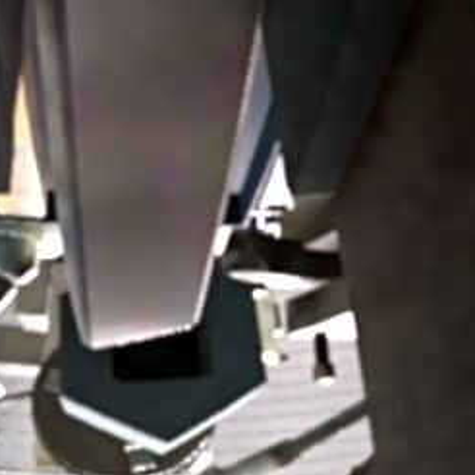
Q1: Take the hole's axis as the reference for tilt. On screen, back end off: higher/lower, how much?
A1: Higher, 7°
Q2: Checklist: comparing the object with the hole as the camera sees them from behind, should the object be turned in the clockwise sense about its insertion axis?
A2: Yes
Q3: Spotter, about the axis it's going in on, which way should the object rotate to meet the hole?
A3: Clockwise
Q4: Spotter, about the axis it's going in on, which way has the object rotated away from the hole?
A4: Counterclockwise
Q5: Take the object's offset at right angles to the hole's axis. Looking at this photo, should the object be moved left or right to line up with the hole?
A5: It should be moved right.
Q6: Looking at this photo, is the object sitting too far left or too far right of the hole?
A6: It's sitting too far left.
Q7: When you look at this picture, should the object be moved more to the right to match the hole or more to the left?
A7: right
